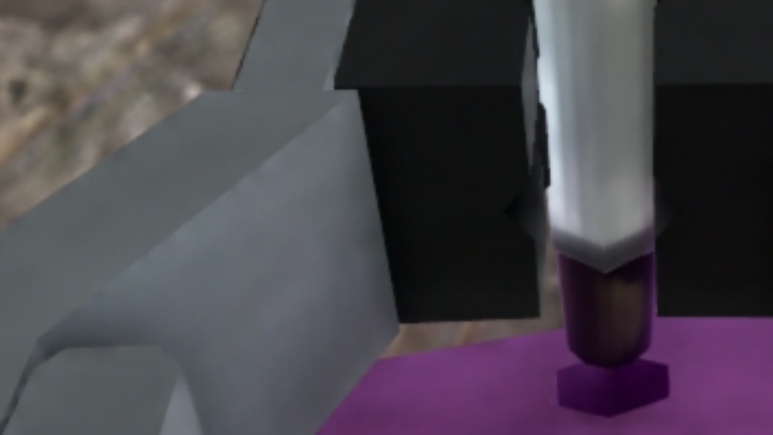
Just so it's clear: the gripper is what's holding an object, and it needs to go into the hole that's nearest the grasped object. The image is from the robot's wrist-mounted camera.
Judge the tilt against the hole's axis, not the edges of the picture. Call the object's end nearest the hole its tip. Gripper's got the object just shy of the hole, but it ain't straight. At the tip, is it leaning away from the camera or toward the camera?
Away
